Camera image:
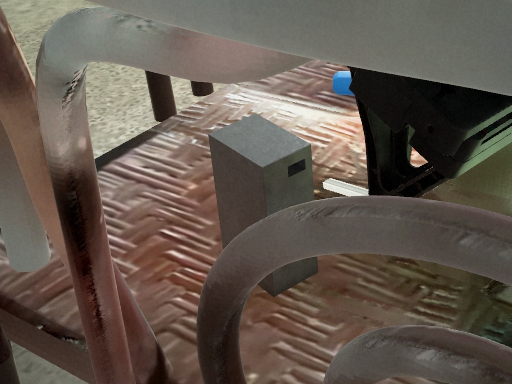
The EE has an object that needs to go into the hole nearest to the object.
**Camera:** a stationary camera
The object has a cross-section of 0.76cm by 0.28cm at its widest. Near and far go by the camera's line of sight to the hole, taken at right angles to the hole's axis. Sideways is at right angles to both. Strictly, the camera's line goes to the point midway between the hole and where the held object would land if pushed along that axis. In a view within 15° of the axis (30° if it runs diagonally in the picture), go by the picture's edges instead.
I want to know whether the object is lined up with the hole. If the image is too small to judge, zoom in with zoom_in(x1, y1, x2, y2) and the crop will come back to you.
zoom_in(270, 130, 410, 270)
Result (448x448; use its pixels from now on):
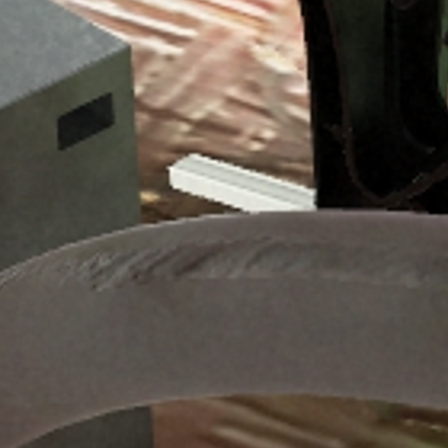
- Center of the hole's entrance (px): x=85, y=121
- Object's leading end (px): x=180, y=169
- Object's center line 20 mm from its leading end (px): x=280, y=200
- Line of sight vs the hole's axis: 48 degrees
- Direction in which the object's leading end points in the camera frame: [-0.66, -0.23, 0.72]
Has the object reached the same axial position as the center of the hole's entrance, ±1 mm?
No
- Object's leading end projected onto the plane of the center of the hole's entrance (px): x=104, y=124
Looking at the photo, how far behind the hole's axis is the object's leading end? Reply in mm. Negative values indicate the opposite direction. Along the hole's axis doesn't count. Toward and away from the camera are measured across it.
+3.9
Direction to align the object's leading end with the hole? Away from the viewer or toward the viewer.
Toward
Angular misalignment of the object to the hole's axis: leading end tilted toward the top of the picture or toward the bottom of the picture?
Down
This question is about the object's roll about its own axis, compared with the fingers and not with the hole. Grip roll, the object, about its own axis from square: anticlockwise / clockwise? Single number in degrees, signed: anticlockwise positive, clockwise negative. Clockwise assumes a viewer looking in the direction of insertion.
+1
